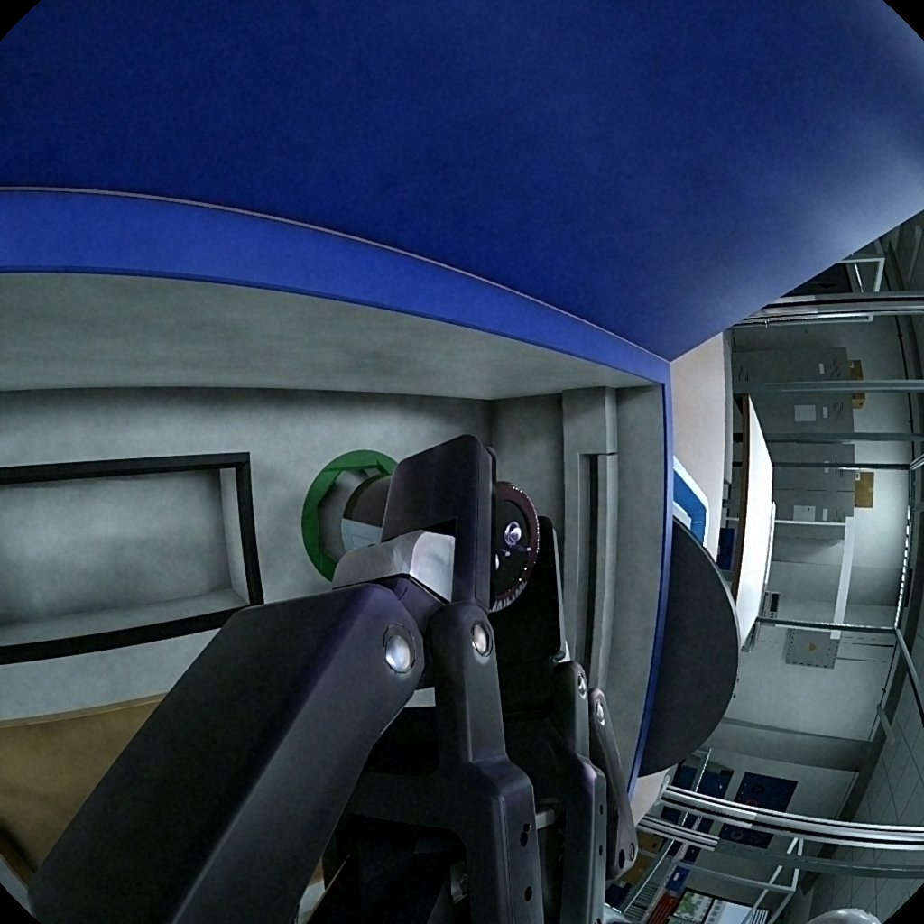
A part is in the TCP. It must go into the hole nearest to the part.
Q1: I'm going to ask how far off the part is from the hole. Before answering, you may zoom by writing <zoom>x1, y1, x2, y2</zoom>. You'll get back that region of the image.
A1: <zoom>160, 300, 520, 660</zoom>
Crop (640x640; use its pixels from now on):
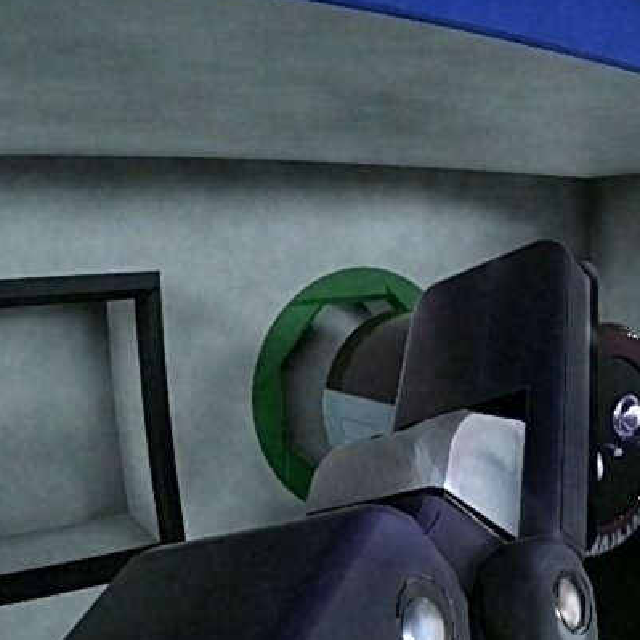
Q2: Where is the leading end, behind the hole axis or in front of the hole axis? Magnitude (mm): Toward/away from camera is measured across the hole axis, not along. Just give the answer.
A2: 1.8 mm behind
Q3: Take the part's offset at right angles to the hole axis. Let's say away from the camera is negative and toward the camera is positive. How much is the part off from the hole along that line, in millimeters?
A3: -1.8 mm
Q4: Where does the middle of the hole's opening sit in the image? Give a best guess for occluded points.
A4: (365, 392)
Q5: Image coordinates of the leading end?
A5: (396, 398)
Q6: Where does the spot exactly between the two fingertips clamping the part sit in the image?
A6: (567, 359)
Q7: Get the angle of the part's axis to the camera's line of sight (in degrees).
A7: 36
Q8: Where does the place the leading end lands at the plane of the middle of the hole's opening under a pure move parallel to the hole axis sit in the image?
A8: (373, 393)
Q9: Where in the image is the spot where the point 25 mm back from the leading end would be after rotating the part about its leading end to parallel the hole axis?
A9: (496, 418)
